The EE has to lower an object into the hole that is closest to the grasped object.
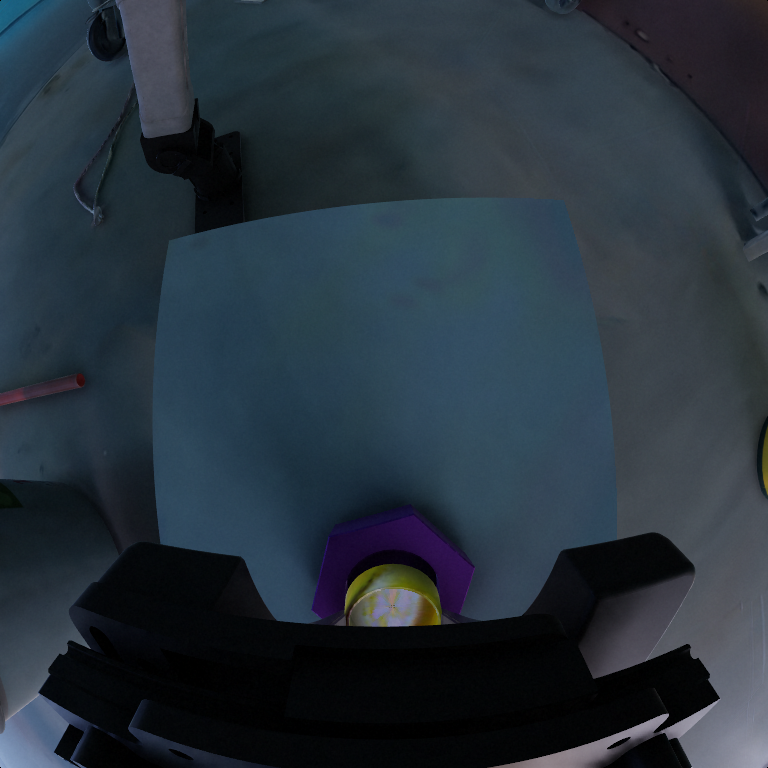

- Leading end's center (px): [392, 603]

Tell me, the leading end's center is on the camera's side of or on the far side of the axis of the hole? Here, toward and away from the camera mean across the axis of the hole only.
Far side

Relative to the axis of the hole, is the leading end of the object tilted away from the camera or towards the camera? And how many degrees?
Towards, 4 deg
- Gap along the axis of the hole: 4.3 mm
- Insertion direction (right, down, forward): [0.00, 0.14, 0.99]
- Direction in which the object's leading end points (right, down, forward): [-0.01, 0.06, 1.00]
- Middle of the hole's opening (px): [392, 592]
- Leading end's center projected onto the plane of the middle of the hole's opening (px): [392, 599]

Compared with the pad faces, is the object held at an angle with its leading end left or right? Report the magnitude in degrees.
Left, 1 deg
